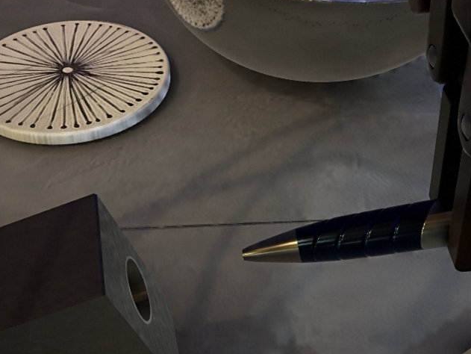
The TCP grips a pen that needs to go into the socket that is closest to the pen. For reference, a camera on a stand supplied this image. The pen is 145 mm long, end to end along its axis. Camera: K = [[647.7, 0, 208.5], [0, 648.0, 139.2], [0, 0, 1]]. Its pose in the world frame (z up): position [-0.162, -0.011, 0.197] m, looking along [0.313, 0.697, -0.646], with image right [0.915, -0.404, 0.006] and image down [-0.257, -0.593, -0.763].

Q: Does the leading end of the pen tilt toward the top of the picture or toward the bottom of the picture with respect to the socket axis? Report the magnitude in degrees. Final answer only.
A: up, 9°
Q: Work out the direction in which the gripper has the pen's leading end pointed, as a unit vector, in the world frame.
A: [-0.88, 0.39, -0.26]
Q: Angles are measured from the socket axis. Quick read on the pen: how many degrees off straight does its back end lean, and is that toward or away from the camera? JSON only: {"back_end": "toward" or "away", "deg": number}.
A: {"back_end": "toward", "deg": 4}
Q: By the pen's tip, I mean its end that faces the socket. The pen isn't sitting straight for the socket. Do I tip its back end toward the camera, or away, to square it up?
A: Away
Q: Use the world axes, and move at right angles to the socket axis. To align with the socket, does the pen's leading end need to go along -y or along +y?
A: +y
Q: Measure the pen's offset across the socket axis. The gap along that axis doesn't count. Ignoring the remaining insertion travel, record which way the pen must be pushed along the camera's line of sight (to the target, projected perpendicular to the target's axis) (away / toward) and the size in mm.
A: Away, 1.6 mm
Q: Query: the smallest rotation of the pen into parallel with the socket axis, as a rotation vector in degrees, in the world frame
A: [-4, -2, 9]
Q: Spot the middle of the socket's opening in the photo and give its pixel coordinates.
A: (138, 289)
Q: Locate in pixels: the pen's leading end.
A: (243, 255)
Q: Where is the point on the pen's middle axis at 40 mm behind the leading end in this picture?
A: (406, 227)
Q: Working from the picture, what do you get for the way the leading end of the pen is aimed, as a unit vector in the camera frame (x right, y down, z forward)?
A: [-0.97, 0.19, 0.16]
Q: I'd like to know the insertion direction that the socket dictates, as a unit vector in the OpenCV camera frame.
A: [-0.94, 0.34, 0.07]
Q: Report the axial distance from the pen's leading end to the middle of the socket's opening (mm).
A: 28.3 mm
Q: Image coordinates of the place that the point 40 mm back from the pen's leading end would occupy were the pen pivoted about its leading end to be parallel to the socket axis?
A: (397, 201)
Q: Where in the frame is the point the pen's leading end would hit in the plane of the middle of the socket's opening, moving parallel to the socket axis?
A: (137, 291)
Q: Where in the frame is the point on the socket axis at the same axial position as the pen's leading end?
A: (243, 253)
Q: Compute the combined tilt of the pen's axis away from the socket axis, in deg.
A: 10°
